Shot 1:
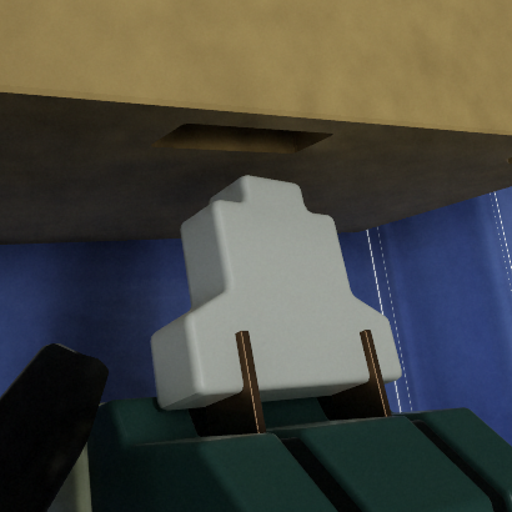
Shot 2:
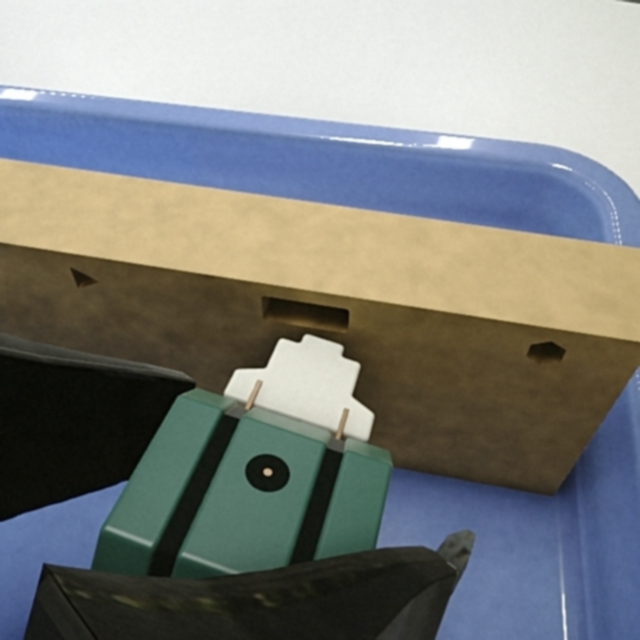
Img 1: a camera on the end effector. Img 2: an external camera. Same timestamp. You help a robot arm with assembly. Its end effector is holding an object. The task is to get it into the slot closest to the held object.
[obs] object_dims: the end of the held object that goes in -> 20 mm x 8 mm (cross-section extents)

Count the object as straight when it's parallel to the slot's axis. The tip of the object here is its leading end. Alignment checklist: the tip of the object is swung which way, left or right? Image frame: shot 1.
left

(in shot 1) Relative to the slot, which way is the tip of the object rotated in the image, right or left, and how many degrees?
Left, 3.6 degrees

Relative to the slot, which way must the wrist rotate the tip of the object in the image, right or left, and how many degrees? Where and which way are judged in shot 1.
Right, 3.6 degrees

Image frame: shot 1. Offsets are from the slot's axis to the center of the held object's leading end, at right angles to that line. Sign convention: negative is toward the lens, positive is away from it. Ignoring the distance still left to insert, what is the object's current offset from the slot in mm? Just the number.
8.6

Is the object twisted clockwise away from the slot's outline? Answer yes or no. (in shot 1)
Yes

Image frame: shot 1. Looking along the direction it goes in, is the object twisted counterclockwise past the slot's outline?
No.

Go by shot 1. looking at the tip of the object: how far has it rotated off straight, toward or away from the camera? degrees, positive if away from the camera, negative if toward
+11.6°
